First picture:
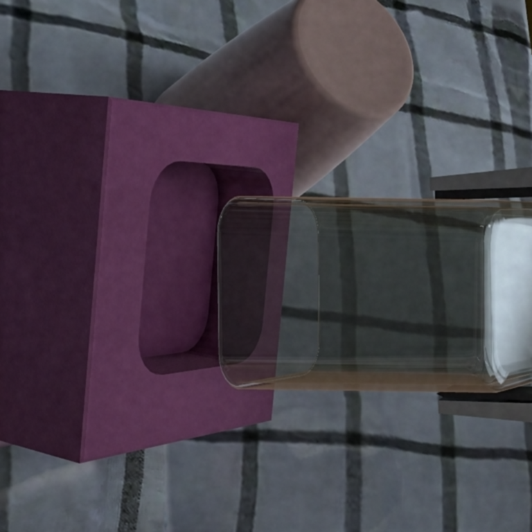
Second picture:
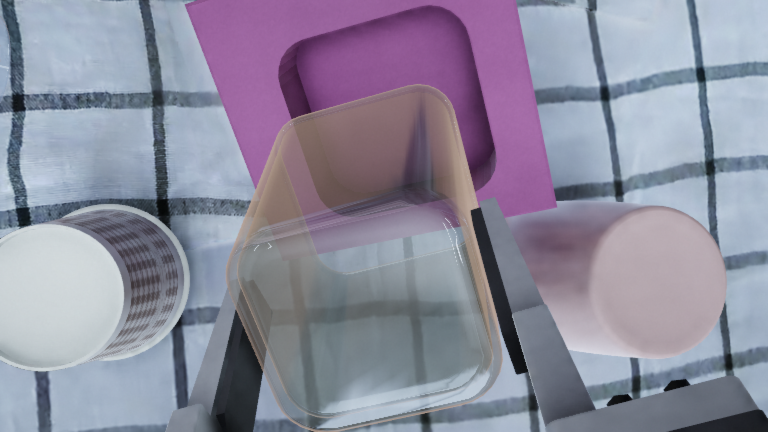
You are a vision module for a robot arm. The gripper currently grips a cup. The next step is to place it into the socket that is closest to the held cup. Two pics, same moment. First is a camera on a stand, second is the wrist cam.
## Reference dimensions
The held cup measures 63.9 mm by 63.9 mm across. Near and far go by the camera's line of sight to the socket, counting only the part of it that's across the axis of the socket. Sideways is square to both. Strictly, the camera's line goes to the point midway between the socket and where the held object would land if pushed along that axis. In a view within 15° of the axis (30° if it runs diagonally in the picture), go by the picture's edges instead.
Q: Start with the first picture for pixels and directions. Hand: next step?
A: Swing the cup's tail end 7° down in the image, pivoting on its leading end. Move the cup 4.5 mm up in the image and 20.4 mm closer to the camera. Then push it straight in.
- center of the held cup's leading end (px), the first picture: (271, 290)
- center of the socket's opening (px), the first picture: (210, 267)
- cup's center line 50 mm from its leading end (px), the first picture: (401, 292)
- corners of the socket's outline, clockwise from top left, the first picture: (153, 158), (276, 168), (259, 360), (135, 378)
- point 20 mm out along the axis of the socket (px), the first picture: (259, 274)
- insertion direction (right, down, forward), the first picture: [-0.82, -0.12, 0.55]
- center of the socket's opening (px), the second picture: (387, 119)
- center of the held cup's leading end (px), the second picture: (379, 186)
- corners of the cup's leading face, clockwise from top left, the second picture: (264, 125), (445, 74), (487, 242), (322, 283)
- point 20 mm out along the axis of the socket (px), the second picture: (379, 136)
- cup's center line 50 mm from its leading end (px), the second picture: (374, 247)
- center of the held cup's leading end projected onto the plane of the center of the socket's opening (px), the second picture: (384, 173)
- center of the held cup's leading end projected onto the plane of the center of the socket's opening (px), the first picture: (242, 285)
